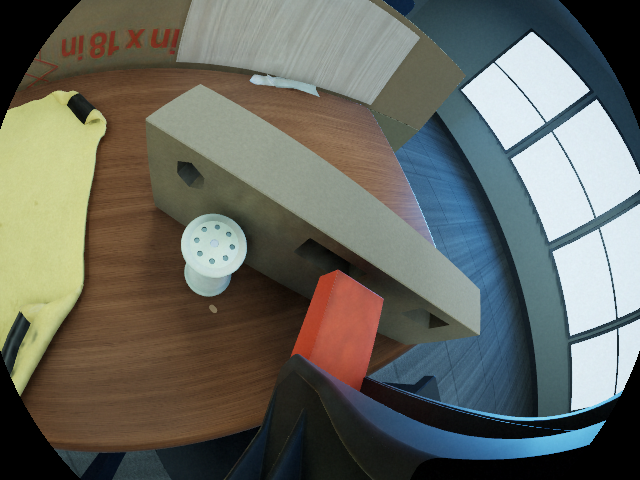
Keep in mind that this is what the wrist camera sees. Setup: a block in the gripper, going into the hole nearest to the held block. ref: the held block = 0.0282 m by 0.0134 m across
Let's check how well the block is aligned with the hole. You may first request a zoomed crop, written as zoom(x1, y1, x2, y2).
zoom(210, 180, 460, 430)
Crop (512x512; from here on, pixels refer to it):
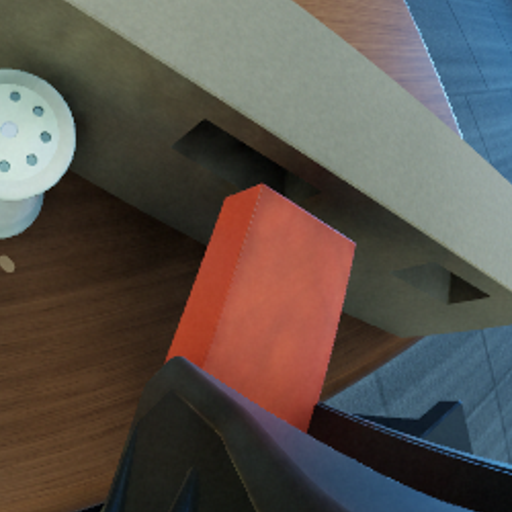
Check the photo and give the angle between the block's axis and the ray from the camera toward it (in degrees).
64 deg
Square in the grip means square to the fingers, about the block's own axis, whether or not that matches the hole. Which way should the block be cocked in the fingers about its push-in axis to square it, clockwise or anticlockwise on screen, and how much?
anticlockwise, 7°
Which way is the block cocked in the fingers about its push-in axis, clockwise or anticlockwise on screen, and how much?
clockwise, 7°
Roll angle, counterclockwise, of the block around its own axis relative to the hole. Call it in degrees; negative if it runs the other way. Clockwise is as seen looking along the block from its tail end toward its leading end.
-4
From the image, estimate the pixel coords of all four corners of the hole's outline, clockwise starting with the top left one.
(169, 146), (204, 118), (323, 192), (277, 210)
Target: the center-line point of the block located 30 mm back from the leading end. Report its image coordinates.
(253, 353)
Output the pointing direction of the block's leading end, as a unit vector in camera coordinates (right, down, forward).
[0.31, -0.77, 0.56]
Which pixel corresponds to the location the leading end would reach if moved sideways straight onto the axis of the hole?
(233, 205)
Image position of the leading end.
(292, 220)
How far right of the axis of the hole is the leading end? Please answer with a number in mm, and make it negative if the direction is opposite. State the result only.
13.4
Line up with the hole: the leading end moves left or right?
Left
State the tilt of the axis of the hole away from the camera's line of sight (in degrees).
61 deg
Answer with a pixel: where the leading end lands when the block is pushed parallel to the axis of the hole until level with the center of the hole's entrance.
(302, 183)
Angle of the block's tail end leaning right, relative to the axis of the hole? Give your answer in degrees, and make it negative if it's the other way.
0
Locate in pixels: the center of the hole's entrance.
(245, 169)
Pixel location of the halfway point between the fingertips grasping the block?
(231, 394)
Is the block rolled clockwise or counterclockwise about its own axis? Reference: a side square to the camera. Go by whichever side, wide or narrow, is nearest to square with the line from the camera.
Clockwise
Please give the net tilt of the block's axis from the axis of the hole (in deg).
0 deg
